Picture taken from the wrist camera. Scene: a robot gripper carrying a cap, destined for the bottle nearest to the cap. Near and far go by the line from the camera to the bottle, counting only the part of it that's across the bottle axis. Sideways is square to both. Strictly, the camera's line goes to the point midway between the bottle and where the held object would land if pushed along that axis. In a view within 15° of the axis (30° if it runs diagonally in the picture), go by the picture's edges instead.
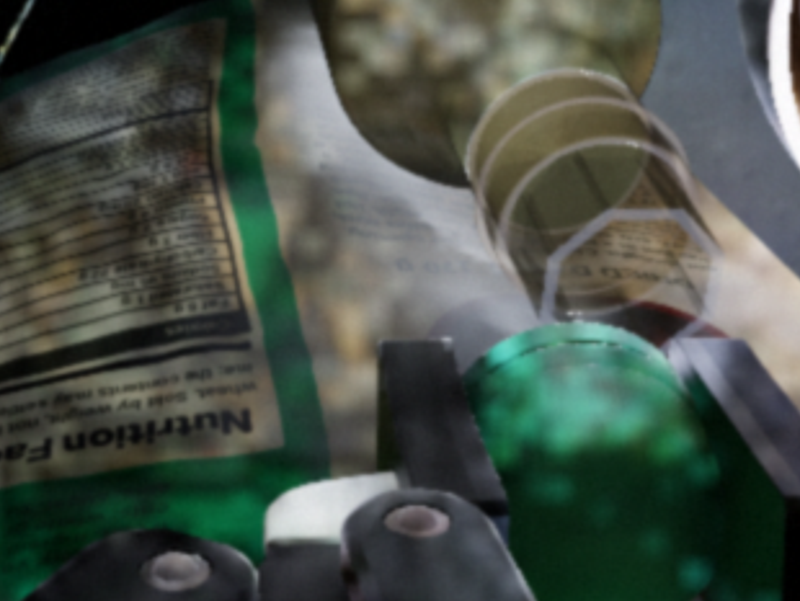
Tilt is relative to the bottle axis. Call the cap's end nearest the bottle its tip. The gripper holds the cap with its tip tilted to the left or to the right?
The tip is tilted to the right.
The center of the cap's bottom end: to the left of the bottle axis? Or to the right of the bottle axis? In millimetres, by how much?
left, 12.3 mm
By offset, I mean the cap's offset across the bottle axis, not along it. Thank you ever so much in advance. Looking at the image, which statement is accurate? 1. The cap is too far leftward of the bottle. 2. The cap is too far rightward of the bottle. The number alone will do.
1
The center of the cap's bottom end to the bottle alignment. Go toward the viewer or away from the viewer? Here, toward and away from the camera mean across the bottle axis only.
toward
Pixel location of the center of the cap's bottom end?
(564, 423)
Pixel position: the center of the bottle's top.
(632, 288)
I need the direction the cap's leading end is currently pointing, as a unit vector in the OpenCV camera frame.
[-0.05, -0.43, 0.90]
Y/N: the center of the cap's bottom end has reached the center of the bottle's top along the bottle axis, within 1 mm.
no
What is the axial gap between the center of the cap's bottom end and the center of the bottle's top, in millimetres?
11.6 mm
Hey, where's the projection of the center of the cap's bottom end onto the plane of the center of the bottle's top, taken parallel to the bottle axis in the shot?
(537, 357)
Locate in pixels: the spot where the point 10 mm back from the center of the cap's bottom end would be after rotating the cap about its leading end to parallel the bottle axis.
(591, 488)
